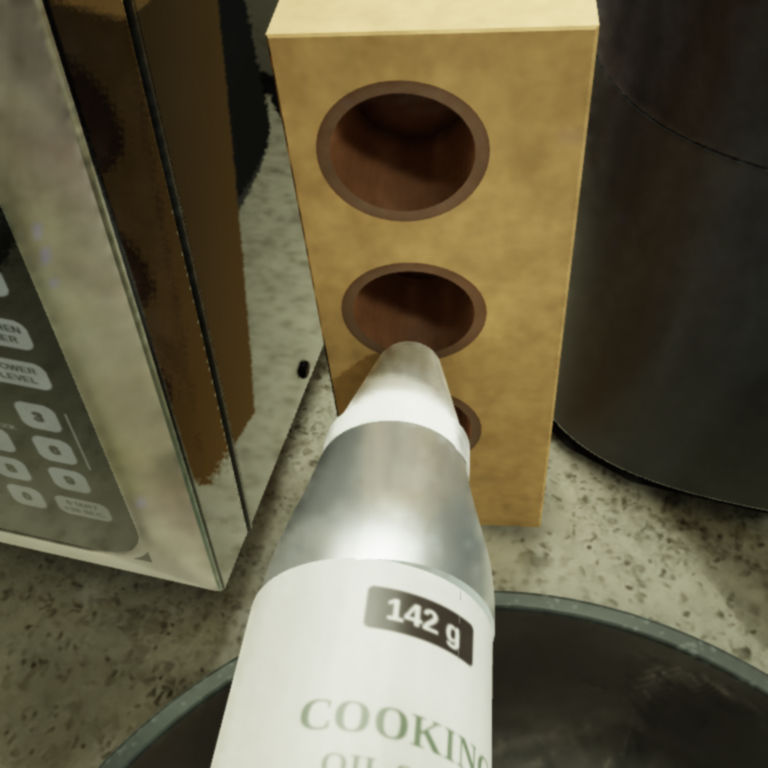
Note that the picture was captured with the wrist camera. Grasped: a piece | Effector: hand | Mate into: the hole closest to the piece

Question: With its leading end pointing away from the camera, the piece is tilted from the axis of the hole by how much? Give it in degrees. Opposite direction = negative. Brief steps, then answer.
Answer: If it were straight, the piece would be seen about 48° from end-on
It's seen about 40° from end-on
Its rear end leans 48 - 40 = 8° toward the camera, so its leading end points away from the camera
Final answer: 8
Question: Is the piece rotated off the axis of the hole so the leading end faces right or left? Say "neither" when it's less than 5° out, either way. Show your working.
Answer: Leading end at [410, 359]
50 mm back along its center line: [394, 483]
If it were straight, that would be at [395, 499]
The difference has a component of 2.2 px left
At about 3.84 px/mm, that's 2.2 / 3.84 = 0.6 mm
Its rear end leans asin(0.6 / 50) = 1° that way, so its leading end points right
Final answer: neither
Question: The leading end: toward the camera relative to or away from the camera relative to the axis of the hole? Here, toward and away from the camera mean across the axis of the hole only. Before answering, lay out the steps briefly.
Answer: Leading end at [410, 359], hole at [413, 313]
Gap along the axis ≈ 9.2 mm
Pushed straight in, it lands at [412, 338]
Its miss has a component of 24.1 px away from the camera
Scale that way ≈ 2.32 px/mm
Offset = 24.1 / 2.32 = 10.4 mm
Final answer: Away
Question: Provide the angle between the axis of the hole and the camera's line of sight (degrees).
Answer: 44°
